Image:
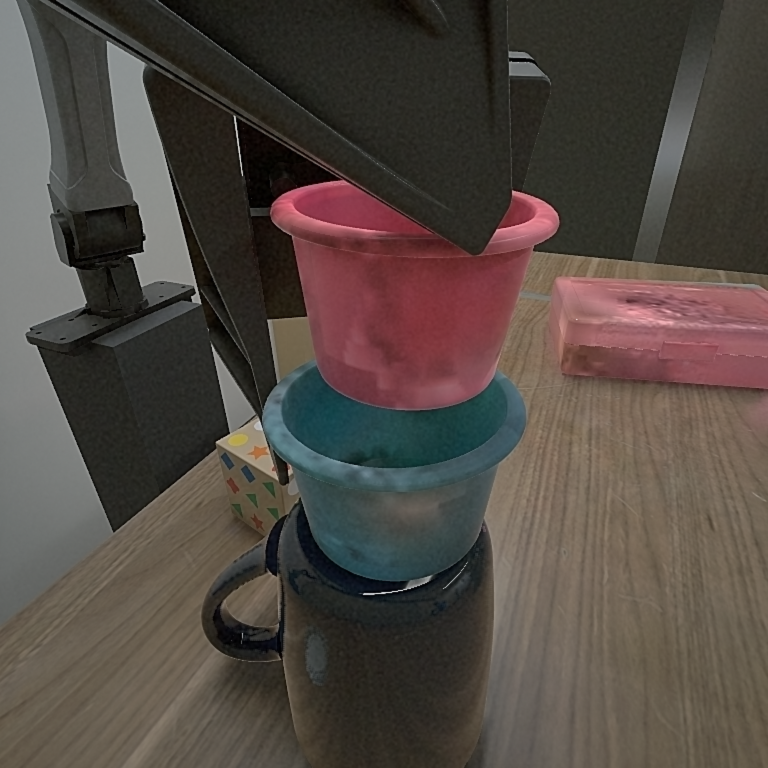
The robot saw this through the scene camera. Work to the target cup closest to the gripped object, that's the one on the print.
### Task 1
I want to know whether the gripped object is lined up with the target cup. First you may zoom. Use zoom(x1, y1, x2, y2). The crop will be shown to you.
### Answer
zoom(110, 170, 530, 590)
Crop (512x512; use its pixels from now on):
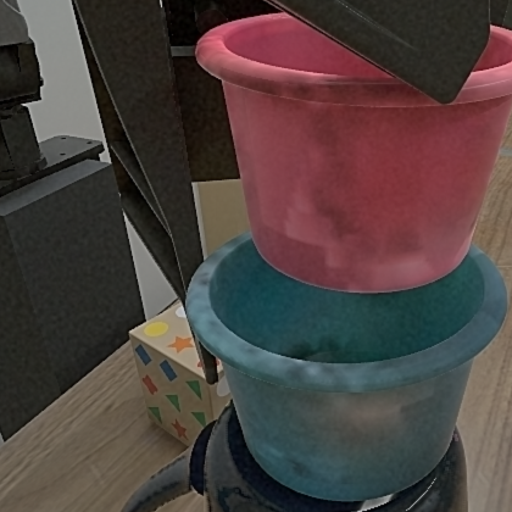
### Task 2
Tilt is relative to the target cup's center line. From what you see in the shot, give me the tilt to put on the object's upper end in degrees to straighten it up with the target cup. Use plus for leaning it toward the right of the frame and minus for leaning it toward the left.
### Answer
-2°
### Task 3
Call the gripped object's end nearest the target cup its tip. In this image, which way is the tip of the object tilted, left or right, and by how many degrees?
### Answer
Left, 2 degrees
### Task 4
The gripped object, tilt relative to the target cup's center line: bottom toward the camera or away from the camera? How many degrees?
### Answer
Away, 2 deg
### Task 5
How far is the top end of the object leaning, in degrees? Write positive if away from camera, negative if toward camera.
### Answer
-2°
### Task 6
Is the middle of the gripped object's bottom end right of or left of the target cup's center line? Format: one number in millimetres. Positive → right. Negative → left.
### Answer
3.6
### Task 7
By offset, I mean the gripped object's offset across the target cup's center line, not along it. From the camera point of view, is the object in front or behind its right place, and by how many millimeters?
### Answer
Behind, 8.3 mm
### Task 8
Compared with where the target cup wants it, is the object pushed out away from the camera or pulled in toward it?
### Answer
Pushed out
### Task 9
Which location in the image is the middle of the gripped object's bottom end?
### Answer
[360, 234]
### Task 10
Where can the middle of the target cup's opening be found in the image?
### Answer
[345, 276]
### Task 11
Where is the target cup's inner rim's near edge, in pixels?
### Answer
[343, 364]
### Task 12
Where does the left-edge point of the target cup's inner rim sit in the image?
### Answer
[211, 276]
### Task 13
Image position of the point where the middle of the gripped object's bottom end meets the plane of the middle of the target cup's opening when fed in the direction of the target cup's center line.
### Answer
[360, 259]
